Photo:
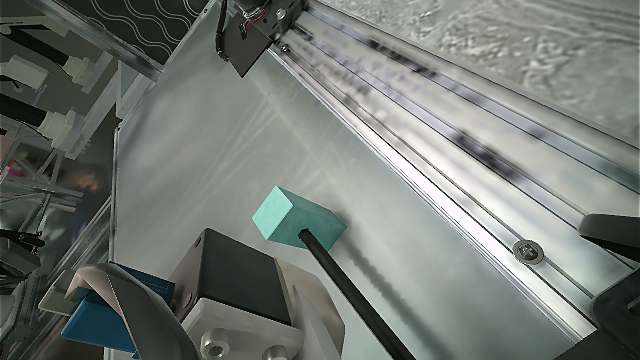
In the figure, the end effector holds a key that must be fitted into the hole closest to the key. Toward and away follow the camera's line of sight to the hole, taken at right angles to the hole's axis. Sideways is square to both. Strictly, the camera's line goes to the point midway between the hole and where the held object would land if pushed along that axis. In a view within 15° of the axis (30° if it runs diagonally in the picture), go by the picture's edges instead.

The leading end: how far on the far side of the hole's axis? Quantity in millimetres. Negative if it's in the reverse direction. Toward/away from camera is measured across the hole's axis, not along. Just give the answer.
-3
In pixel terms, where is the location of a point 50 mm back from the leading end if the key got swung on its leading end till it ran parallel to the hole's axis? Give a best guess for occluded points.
(354, 296)
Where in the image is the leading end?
(306, 236)
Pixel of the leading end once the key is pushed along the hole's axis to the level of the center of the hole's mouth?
(302, 231)
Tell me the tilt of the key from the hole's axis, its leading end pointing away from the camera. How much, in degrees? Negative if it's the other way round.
0.6
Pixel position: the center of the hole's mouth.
(303, 233)
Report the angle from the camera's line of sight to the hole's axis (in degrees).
54.7°
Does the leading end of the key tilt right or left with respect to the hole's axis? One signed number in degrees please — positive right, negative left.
0.1
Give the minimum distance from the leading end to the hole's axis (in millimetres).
3 mm
